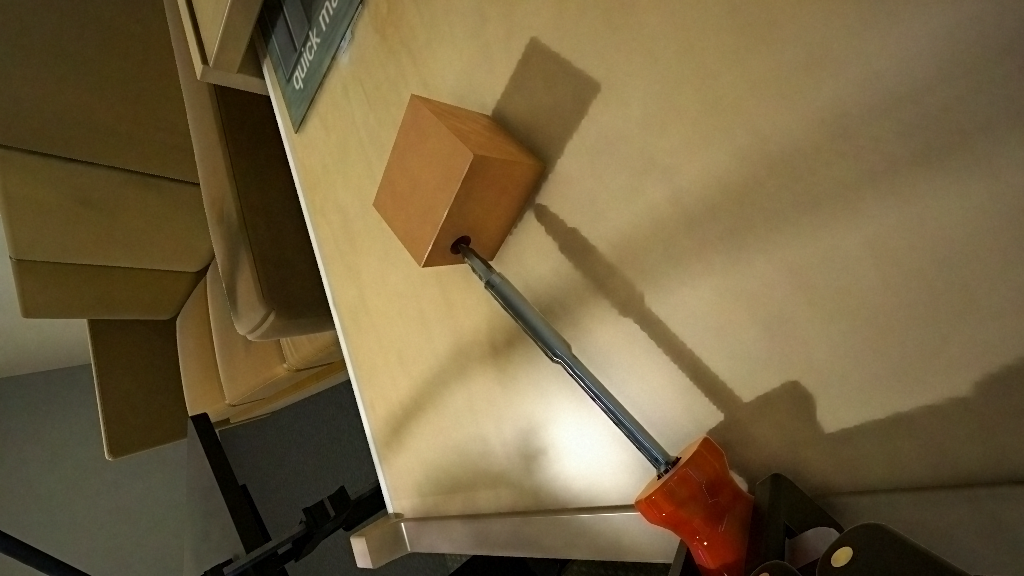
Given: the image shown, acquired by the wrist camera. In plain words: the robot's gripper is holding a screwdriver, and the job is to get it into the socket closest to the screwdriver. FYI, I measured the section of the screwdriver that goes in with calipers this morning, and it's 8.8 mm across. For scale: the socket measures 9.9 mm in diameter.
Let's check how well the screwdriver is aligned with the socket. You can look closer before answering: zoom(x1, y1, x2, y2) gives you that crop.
zoom(420, 190, 520, 290)
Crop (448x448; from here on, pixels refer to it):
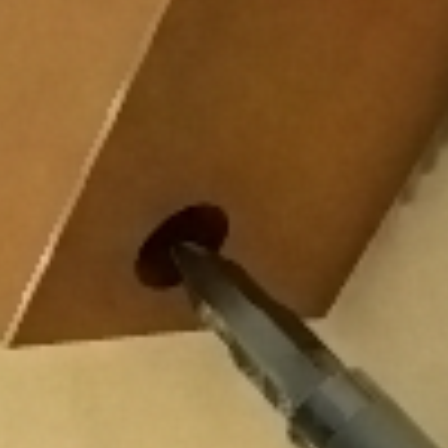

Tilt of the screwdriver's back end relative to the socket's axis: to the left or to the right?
Right

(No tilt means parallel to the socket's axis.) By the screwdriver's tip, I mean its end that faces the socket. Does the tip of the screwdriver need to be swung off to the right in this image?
Yes.

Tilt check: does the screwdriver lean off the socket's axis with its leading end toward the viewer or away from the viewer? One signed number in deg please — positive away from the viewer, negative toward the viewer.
-1

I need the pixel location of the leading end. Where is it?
(175, 243)

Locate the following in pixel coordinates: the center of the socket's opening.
(182, 247)

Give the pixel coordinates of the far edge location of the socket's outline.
(202, 270)

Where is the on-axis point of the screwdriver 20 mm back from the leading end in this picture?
(313, 390)

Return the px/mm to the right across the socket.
11.2

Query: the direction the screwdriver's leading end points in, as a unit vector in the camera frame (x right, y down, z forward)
[-0.63, -0.66, 0.40]

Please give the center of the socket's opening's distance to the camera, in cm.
16.9 cm

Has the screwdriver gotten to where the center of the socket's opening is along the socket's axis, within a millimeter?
Yes

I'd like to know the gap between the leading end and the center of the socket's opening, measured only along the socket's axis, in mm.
0.4 mm

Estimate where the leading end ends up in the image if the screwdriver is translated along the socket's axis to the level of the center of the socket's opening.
(173, 240)
